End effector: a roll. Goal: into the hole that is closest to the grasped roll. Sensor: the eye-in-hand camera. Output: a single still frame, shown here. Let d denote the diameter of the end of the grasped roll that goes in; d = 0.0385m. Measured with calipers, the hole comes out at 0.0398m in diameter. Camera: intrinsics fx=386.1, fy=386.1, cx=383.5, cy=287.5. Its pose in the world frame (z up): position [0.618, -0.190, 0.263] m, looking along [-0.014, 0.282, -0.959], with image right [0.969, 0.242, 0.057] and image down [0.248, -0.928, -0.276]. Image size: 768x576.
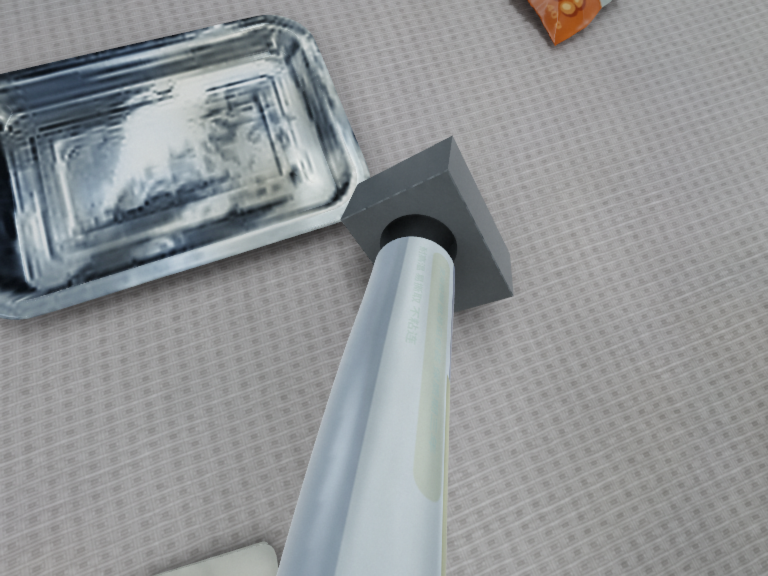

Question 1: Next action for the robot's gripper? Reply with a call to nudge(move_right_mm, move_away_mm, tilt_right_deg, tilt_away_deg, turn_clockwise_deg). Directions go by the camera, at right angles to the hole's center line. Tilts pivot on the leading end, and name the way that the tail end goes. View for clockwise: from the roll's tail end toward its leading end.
nudge(-0.2, 0.1, -1, 6, 0)

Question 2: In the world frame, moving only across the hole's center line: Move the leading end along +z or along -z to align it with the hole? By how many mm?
0 mm

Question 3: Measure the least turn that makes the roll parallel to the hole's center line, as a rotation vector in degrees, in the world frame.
[6, 0, -1]

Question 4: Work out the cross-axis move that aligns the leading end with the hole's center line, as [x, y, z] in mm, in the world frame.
[-0.2, 0.0, -0.1]

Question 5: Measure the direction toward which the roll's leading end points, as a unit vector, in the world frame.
[-0.01, 0.81, -0.59]
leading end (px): (414, 269)
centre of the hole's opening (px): (418, 247)
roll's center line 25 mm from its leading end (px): (409, 302)
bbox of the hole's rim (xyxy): [380, 214, 457, 277]
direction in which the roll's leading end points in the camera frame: [0.15, -0.59, 0.79]

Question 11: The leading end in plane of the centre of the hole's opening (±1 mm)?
no
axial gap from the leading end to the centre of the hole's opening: 18 mm
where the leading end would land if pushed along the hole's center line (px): (418, 247)
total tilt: 6 deg
